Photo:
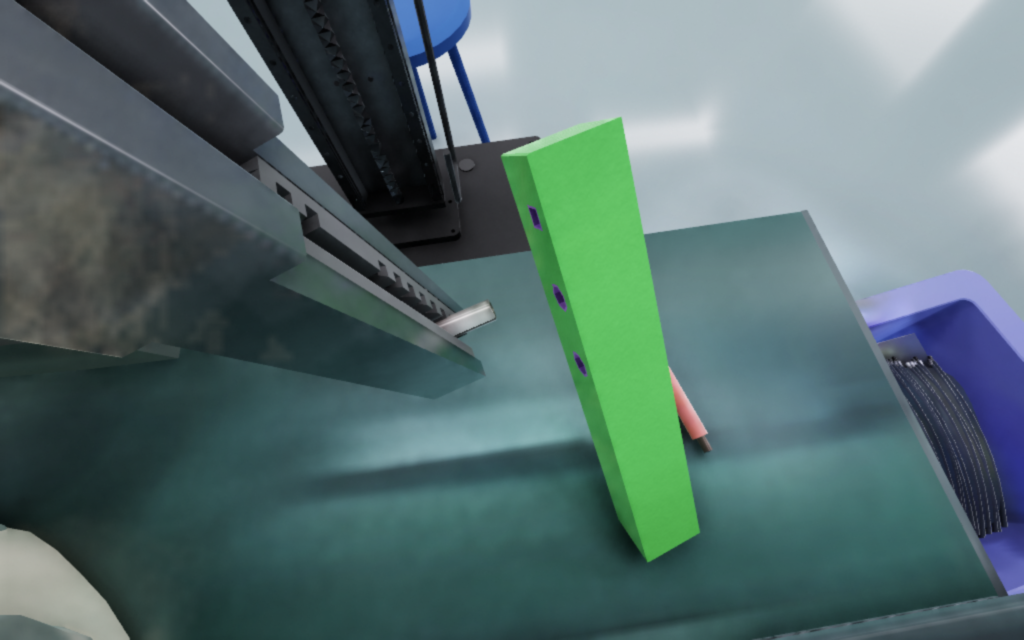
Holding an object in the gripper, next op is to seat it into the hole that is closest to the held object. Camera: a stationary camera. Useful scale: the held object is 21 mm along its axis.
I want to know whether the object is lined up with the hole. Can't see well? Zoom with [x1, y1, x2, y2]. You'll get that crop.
[380, 170, 590, 380]
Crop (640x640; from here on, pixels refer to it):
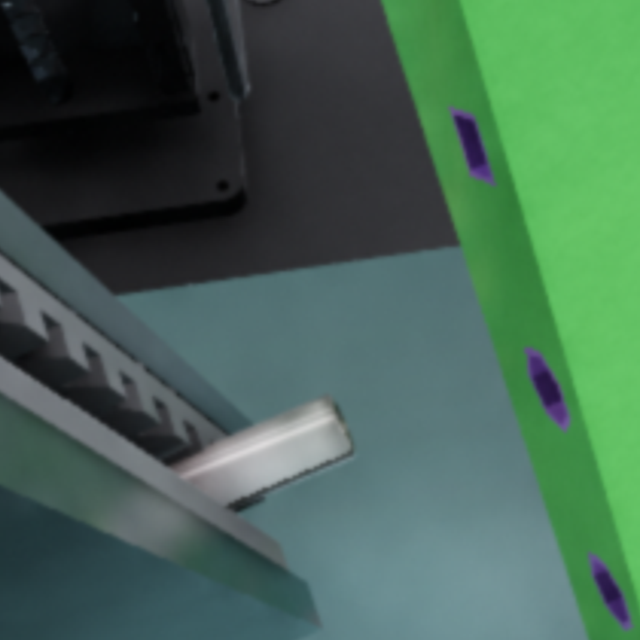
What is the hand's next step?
Tilt the object's tail end 11° toward the camera, pivoting on its leading end. Move the object 3.3 mm down in the image and 1.0 mm away from the camera. Then push it straight in.
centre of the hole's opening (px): [547, 389]
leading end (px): [343, 424]
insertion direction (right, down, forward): [0.90, -0.41, 0.14]
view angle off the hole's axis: 75°
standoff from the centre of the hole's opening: 13.2 mm
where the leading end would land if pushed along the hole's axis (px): [529, 340]
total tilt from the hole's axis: 11°
